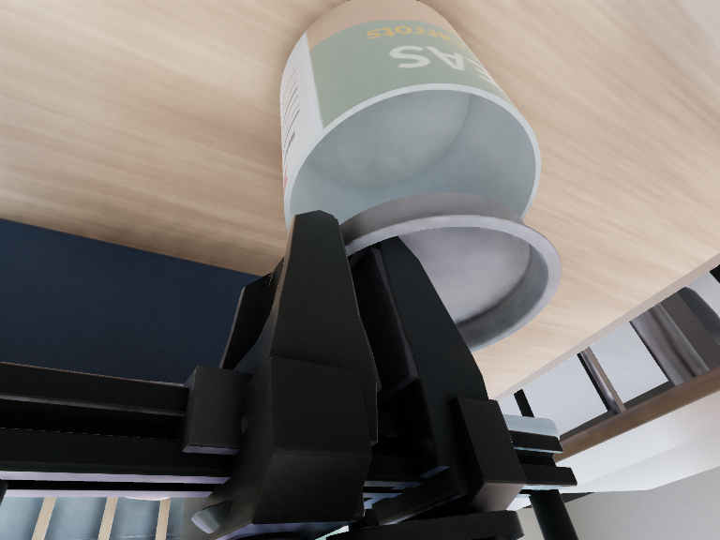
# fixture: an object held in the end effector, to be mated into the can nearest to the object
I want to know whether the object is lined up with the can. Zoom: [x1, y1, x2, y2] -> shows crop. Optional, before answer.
[200, 0, 600, 400]
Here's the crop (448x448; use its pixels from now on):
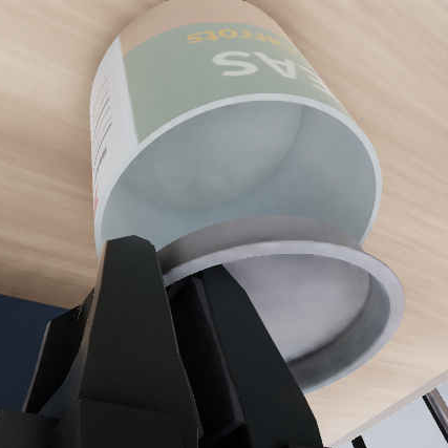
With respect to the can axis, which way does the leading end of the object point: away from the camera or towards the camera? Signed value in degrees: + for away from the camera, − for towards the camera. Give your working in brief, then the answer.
Leading end at (243, 309)
10 mm back along its center line: (251, 344)
If it were straight, that would be at (253, 343)
The difference has a component of 1.3 px away from the camera
At about 2.47 px/mm, that's 1.3 / 2.47 = 0.5 mm
Its back end leans asin(0.5 / 10) = 3° that way, so its leading end points towards the camera
=> -3
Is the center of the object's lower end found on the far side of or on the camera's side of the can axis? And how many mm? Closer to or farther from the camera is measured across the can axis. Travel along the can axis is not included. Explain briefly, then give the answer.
Leading end at (243, 309), can at (239, 235)
Gap along the axis ≈ 7.5 mm
Pushed straight in, it lands at (236, 286)
Its miss has a component of 47.7 px away from the camera
Scale that way ≈ 2.93 px/mm
Offset = 47.7 / 2.93 = 16.3 mm
=> 16.3 mm to the far side
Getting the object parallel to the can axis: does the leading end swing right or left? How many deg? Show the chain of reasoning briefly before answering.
Leading end at (243, 309)
10 mm back along its center line: (251, 344)
If it were straight, that would be at (253, 343)
The difference has a component of 2.6 px left
At about 4.48 px/mm, that's 2.6 / 4.48 = 0.6 mm
Its back end leans asin(0.6 / 10) = 3° that way, so its leading end points right
=> 3° left
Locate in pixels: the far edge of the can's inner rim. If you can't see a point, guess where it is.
(263, 314)
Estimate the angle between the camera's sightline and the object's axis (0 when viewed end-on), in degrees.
55
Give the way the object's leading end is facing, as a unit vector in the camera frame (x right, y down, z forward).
[-0.10, -0.79, 0.60]
